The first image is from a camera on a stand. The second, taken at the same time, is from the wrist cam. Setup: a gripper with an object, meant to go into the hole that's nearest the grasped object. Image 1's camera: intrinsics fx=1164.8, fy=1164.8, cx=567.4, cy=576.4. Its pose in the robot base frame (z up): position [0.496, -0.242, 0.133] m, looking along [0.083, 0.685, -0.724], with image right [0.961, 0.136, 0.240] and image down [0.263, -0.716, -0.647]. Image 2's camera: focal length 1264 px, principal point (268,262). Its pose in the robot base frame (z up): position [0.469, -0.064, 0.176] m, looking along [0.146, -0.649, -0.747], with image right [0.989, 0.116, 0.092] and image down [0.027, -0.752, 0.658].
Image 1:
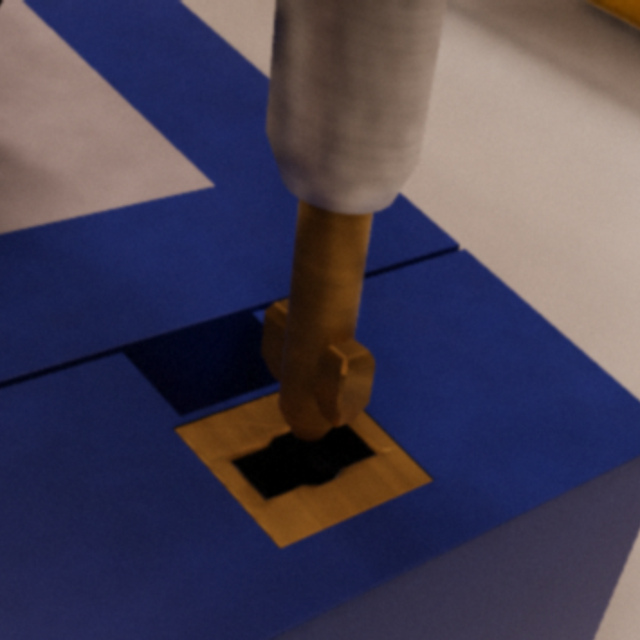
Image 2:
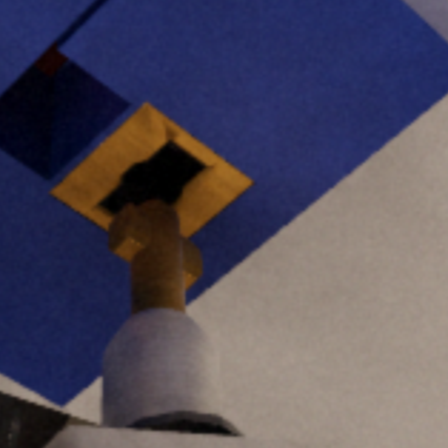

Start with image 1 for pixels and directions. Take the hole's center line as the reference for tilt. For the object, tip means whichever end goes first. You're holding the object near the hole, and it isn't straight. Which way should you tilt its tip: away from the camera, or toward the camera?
away
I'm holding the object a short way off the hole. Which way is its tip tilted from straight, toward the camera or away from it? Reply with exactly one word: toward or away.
toward
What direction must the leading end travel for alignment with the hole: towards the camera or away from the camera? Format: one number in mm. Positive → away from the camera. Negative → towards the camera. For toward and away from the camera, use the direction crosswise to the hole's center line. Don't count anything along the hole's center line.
+1
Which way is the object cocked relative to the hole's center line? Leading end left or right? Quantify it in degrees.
Left, 1°
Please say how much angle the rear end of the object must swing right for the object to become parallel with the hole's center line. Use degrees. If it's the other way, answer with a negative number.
-1
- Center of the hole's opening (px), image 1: (305,454)
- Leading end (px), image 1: (307,433)
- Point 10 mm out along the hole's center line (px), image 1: (314,374)
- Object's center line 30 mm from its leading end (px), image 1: (345,129)
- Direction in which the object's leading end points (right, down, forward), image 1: [-0.25, 0.71, 0.66]
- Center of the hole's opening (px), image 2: (152,188)
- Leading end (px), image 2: (153,208)
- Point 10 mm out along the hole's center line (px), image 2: (154,240)
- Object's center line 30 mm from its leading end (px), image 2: (161,371)
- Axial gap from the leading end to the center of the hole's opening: 3 mm
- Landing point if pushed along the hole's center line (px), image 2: (153,191)
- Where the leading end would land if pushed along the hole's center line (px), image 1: (305,458)
